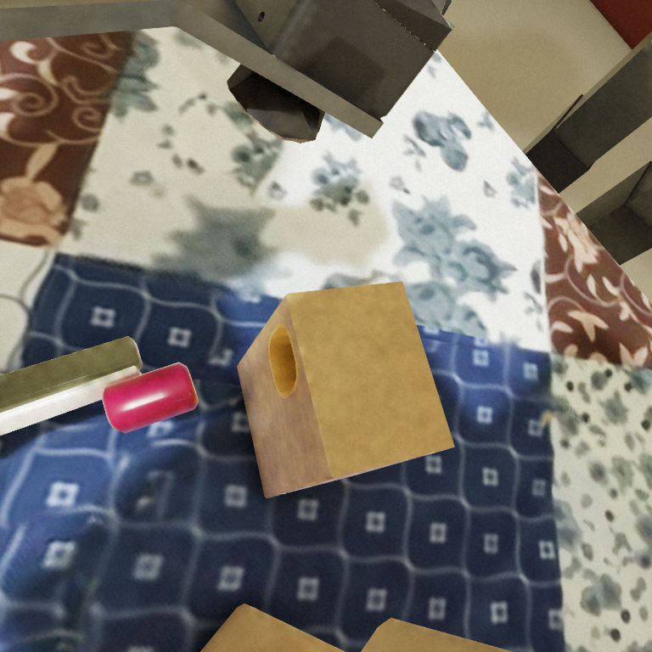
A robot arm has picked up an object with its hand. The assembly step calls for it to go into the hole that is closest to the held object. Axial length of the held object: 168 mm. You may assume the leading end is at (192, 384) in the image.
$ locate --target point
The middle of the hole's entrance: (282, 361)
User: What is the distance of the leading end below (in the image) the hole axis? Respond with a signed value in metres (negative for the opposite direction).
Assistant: 0.0021
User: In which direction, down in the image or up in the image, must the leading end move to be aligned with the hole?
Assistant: Up
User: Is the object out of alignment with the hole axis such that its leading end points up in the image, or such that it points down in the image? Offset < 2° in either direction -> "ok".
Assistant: Up
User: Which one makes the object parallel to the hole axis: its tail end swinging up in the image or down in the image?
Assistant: Up
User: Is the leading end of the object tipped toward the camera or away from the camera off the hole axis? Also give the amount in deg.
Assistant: 11° toward
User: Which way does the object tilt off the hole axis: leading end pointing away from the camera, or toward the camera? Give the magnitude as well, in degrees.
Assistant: 11° toward
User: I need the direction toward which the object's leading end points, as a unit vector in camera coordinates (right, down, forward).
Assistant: [0.93, -0.29, 0.22]
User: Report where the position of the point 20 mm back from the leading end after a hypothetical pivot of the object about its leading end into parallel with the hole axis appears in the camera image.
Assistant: (106, 398)
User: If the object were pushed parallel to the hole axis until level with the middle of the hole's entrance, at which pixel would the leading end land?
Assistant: (285, 368)
